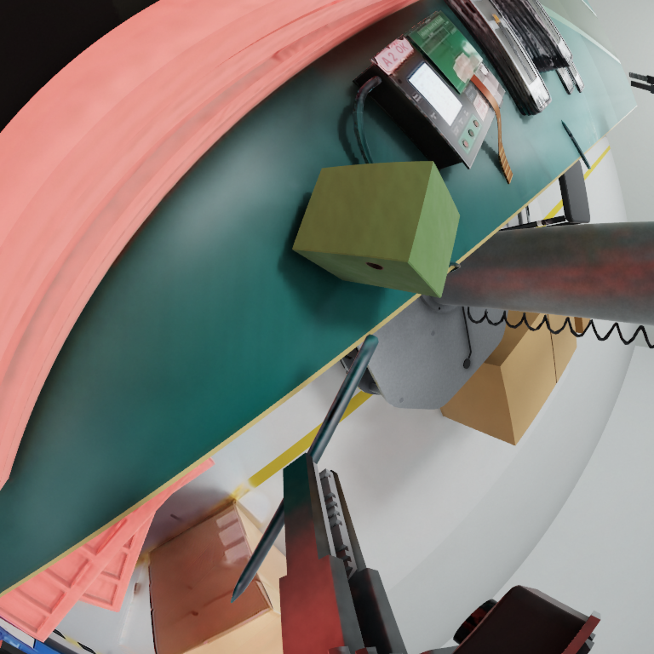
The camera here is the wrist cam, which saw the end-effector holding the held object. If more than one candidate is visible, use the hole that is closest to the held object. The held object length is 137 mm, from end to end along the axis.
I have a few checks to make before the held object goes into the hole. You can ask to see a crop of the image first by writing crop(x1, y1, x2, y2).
crop(300, 230, 500, 430)
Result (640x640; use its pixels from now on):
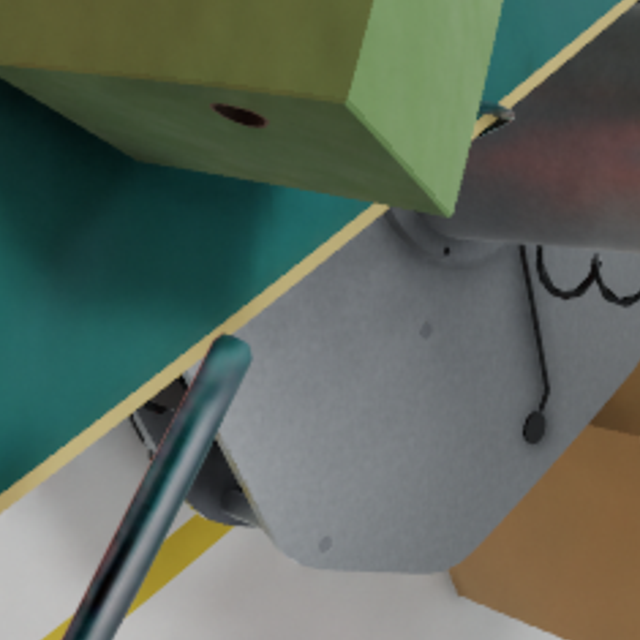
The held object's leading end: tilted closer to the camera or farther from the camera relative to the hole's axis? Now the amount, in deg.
farther, 8 deg
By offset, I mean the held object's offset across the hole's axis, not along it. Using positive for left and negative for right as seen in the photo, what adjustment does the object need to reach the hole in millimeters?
+8.1 mm
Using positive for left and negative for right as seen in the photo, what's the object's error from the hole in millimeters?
-8.1 mm
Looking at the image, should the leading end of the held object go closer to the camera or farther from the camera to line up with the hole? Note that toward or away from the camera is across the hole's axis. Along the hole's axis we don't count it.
farther
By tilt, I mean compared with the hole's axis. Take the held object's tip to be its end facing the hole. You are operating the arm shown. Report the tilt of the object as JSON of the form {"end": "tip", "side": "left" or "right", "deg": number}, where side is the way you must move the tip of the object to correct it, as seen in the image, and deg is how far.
{"end": "tip", "side": "left", "deg": 9}
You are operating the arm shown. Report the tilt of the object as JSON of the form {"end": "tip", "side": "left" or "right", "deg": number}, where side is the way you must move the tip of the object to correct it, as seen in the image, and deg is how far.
{"end": "tip", "side": "left", "deg": 9}
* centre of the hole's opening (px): (238, 115)
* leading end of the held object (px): (237, 340)
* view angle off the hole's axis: 75 deg
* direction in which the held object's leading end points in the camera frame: [0.45, -0.88, 0.17]
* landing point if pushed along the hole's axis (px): (300, 129)
